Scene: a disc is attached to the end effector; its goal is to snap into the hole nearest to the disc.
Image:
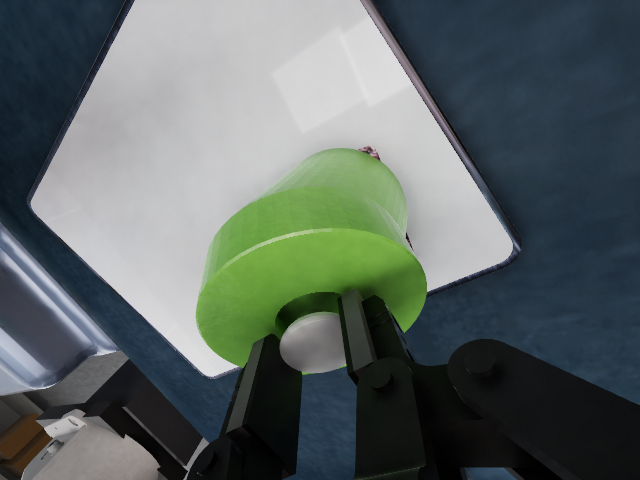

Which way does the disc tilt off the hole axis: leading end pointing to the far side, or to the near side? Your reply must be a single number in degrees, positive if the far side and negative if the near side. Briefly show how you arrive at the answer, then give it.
Leading end at (318, 327)
10 mm back along its center line: (321, 349)
If it were straight, that would be at (322, 352)
The difference has a component of 2.4 px to the near side
At about 1.5 px/mm, that's 2.4 / 1.5 = 1.6 mm
Its tail end leans asin(1.6 / 10) = 9° that way, so its leading end points to the far side
Final answer: 9

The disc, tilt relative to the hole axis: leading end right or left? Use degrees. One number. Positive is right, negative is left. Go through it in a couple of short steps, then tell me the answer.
Leading end at (318, 327)
10 mm back along its center line: (321, 349)
If it were straight, that would be at (322, 352)
The difference has a component of 0.3 px left
At about 2.91 px/mm, that's 0.3 / 2.91 = 0.1 mm
Its tail end leans asin(0.1 / 10) = 1° that way, so its leading end points right
Final answer: 1
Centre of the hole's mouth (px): (317, 319)
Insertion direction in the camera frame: [-0.16, -0.64, 0.75]
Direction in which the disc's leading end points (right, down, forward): [-0.13, -0.51, 0.85]
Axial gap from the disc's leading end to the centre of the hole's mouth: 3.7 mm
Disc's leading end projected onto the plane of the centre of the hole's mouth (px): (316, 319)
